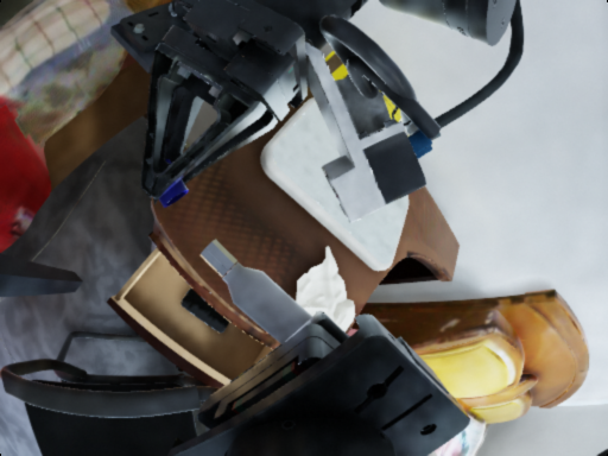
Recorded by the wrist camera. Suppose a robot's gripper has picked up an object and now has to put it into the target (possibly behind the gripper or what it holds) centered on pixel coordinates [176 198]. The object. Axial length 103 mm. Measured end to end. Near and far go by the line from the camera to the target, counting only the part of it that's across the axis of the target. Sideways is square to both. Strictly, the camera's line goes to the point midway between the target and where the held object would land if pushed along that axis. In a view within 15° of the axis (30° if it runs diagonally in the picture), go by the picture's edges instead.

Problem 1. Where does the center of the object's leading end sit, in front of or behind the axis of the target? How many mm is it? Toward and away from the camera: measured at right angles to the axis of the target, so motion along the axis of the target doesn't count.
Hard to tell from this view: probably between 10.0 mm in front and 9.0 mm behind. I'd look again from closer, or from another side.

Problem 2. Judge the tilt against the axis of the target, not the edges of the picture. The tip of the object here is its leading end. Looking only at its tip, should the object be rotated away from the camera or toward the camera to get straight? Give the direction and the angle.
Toward the camera, 10°

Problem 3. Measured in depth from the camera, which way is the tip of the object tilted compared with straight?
Away from the camera
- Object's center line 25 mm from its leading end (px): (238, 276)
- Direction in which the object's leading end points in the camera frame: [-0.71, -0.70, -0.10]
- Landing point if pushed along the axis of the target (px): (175, 198)
